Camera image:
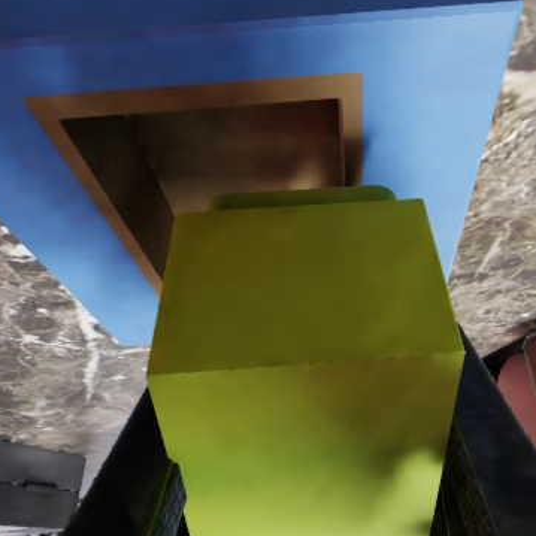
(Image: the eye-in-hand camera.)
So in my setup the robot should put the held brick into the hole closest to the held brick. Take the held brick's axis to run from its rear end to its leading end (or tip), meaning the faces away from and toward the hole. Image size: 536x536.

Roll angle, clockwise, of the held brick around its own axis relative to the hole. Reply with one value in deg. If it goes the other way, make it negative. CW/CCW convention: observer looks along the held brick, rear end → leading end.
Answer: 3
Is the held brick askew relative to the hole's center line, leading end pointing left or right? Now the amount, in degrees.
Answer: 0°
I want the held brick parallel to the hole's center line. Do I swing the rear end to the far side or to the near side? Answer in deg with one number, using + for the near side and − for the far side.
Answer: -15
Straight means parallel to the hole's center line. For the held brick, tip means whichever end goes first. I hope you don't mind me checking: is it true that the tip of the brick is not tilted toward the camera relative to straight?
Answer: Yes
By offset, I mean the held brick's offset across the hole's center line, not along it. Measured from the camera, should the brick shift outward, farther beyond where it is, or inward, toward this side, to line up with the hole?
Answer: Inward
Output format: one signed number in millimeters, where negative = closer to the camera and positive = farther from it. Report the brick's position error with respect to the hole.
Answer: 5.0
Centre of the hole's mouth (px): x=239, y=224
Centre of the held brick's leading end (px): x=304, y=316
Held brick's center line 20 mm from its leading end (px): x=311, y=470
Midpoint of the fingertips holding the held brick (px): x=307, y=359
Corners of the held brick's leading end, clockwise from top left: x=201, y=193, x=397, y=181, x=380, y=406, x=235, y=417
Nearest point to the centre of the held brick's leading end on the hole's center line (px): x=235, y=308
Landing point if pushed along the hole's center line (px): x=302, y=235
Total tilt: 15°
